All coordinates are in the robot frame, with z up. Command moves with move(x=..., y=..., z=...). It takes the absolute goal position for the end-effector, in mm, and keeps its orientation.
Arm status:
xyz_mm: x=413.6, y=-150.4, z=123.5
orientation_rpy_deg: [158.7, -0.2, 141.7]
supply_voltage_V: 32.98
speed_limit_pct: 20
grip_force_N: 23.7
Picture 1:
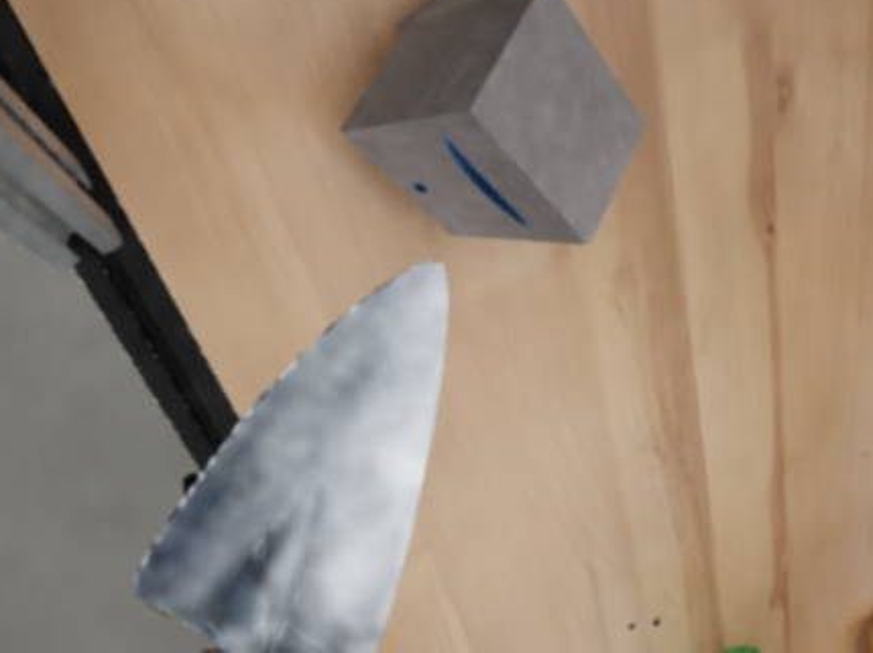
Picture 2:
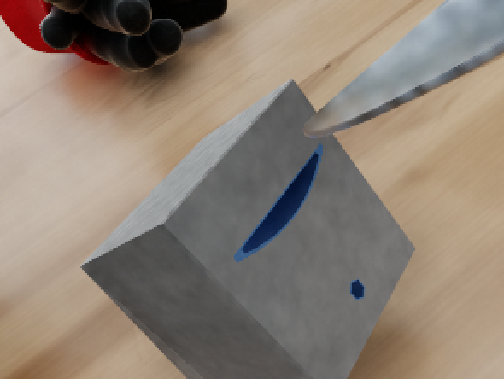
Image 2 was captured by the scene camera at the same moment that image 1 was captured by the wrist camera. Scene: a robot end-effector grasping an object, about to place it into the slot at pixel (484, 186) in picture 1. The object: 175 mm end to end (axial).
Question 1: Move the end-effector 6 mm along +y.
move(x=413.6, y=-144.4, z=123.5)
